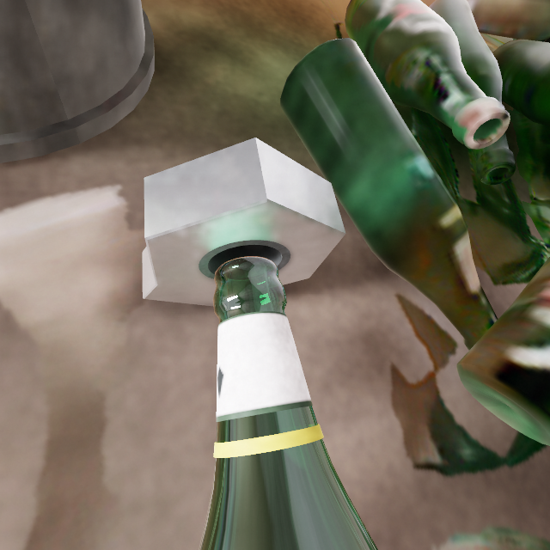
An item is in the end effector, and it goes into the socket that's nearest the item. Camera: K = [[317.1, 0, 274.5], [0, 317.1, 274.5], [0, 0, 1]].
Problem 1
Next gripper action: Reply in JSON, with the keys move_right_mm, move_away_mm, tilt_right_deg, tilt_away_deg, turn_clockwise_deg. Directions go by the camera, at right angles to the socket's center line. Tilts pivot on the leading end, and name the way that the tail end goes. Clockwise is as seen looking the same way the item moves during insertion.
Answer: {"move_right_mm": 0.2, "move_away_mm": -2.8, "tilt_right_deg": 1, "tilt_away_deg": 1, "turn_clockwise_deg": 0}
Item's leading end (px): (246, 269)
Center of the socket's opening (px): (245, 263)
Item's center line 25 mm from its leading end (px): (253, 327)
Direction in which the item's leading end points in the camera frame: [-0.16, -0.90, 0.40]
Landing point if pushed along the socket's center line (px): (245, 266)
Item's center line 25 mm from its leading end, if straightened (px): (254, 327)
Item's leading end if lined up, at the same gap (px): (246, 267)
